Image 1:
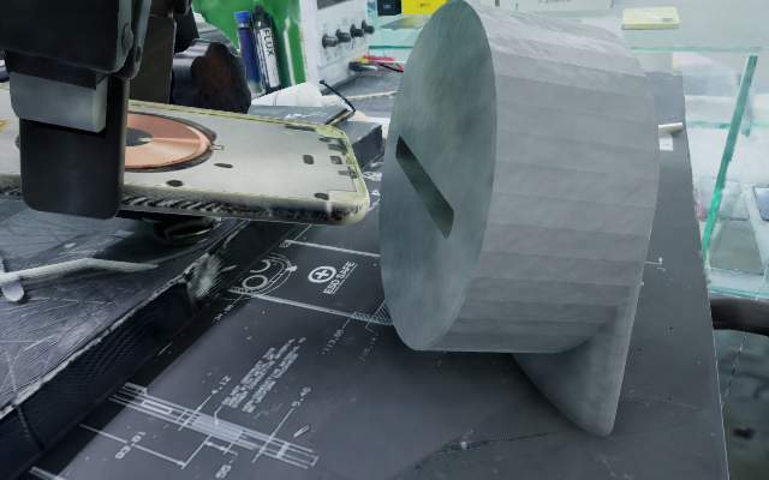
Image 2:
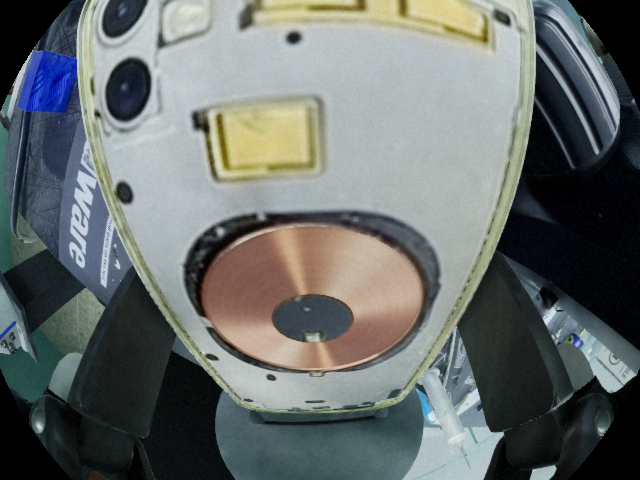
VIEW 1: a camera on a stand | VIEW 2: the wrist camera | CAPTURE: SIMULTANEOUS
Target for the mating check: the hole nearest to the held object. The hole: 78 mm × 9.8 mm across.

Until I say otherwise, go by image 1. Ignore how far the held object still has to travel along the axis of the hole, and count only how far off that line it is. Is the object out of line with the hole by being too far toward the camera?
No
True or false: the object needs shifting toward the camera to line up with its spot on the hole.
True
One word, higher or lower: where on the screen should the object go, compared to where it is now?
lower
